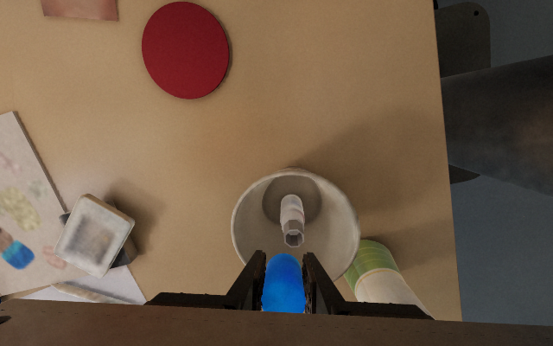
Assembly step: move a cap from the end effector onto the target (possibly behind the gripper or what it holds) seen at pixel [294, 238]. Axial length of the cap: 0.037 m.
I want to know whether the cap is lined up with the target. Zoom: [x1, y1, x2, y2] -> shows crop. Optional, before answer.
[190, 166, 370, 346]
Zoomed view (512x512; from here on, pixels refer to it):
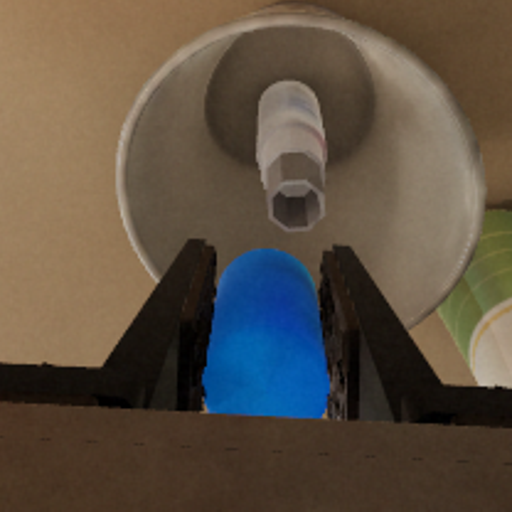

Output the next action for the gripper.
Tilt the cap's rear end 11.1° farther from the camera, pivoting on its leading end. Shift the cap 9.1 mm right and 3.7 mm farther from the camera. Then push it straight on.

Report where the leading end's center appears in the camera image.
(266, 296)

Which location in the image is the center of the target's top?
(296, 206)

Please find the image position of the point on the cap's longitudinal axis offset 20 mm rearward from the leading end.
(266, 341)

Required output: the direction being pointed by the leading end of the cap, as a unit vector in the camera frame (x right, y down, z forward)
[0.03, -0.06, 1.00]

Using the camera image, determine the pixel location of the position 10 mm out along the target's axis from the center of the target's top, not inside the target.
(297, 224)

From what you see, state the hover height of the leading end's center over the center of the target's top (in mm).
47.4

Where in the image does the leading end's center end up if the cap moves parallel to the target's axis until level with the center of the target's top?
(266, 196)

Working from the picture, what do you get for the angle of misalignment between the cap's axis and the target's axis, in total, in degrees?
11.1
